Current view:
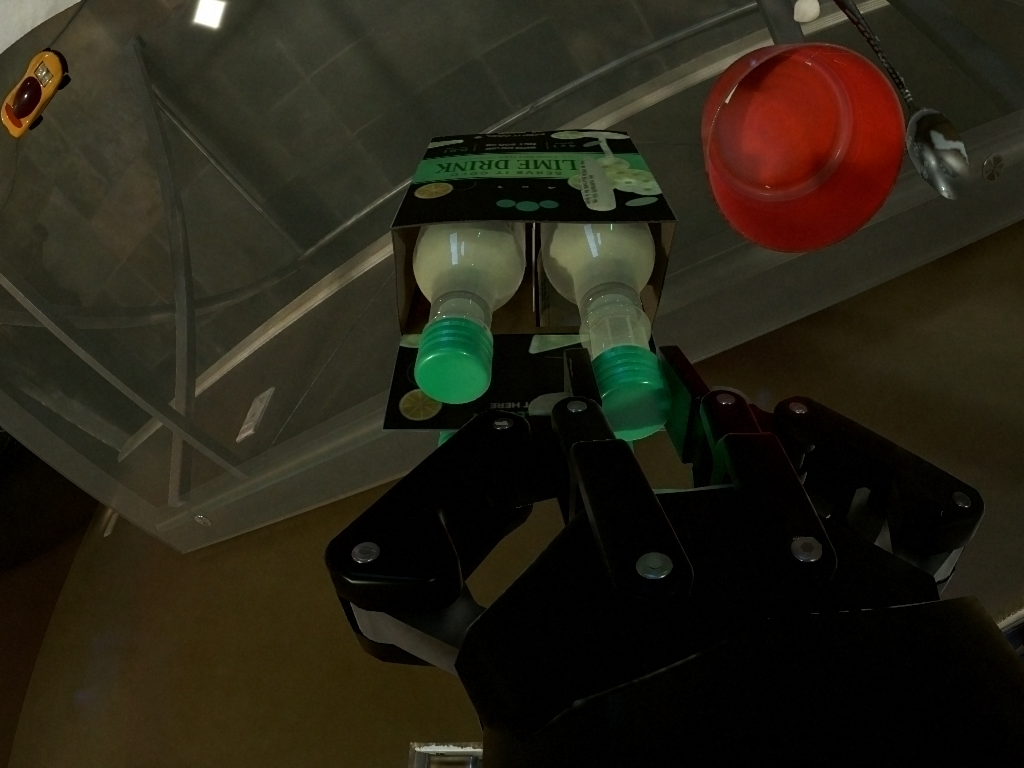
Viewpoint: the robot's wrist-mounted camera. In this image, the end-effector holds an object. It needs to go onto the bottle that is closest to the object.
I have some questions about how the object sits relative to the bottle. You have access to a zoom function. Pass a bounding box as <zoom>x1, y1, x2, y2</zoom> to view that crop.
<zoom>560, 330, 680, 450</zoom>
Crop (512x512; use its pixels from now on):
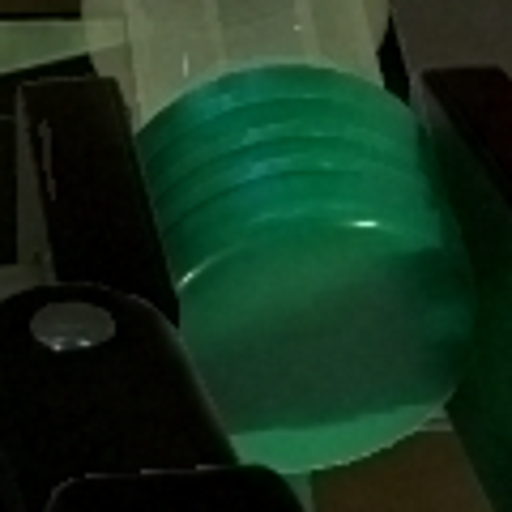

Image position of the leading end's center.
(271, 195)

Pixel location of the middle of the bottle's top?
(264, 150)

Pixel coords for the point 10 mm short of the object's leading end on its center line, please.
(292, 284)

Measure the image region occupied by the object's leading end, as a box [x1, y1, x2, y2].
[103, 57, 437, 321]

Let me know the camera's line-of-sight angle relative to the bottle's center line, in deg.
44

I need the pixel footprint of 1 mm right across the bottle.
13.0

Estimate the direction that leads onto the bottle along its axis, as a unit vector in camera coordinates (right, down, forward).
[0.02, -0.71, 0.70]

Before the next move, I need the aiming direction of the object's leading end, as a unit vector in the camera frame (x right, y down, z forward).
[0.01, -0.65, 0.76]

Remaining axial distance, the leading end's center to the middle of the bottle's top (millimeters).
5 mm

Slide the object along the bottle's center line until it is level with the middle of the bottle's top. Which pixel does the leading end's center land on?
(263, 152)

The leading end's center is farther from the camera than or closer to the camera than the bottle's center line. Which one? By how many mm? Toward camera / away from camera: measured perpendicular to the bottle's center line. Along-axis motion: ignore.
0 mm

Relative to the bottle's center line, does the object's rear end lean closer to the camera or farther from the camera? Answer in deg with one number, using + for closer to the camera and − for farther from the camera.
5

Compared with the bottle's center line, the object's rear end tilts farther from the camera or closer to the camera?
Closer

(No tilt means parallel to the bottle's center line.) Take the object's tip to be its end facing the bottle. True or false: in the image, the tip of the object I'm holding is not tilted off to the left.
False

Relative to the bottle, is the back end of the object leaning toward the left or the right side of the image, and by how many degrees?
Toward the right side, 2 degrees
